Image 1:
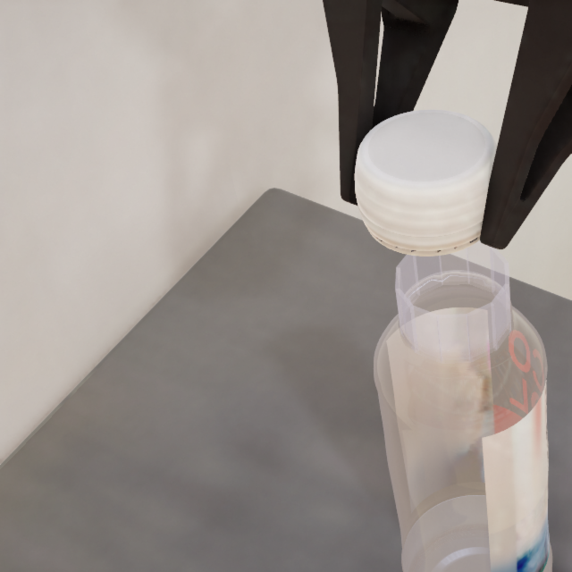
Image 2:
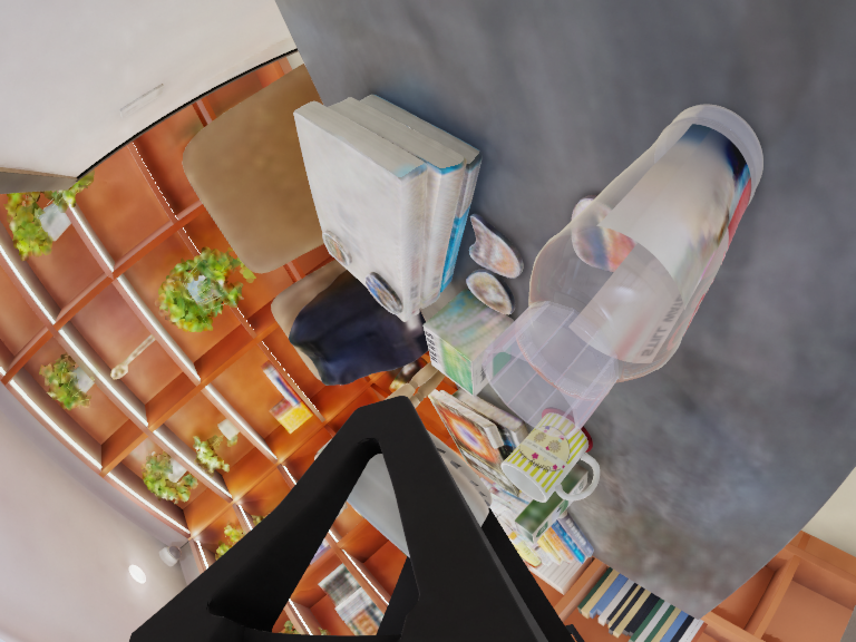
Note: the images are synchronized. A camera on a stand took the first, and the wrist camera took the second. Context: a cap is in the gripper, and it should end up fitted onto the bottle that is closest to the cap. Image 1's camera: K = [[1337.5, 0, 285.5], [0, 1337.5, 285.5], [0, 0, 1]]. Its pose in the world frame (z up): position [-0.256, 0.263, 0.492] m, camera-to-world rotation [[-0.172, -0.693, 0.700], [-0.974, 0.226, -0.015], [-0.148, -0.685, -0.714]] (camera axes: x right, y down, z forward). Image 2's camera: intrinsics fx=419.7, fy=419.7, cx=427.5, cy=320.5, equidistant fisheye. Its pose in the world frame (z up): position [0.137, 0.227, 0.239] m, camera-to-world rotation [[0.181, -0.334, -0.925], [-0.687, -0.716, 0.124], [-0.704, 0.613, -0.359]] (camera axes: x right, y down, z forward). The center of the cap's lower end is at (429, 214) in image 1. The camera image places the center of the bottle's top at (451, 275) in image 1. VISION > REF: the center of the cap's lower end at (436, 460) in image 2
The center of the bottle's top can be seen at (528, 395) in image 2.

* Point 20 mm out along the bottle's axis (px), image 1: (447, 229)
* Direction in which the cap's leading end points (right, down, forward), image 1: [0.11, 0.74, 0.66]
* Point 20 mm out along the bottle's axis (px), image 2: (482, 445)
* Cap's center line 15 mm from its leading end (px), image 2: (399, 500)
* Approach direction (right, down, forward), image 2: [0.70, -0.61, 0.36]
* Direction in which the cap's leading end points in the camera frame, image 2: [0.65, -0.62, 0.43]
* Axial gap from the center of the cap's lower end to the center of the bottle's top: 31 mm
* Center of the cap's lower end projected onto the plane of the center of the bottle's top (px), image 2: (511, 384)
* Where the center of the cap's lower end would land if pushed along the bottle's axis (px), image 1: (437, 287)
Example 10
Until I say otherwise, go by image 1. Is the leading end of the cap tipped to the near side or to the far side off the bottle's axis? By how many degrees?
4 degrees to the near side
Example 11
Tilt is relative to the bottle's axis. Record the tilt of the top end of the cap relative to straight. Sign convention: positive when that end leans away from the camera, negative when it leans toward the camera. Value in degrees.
4°
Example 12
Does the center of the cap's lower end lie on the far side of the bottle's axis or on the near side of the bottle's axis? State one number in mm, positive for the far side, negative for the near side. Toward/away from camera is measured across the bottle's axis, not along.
-4
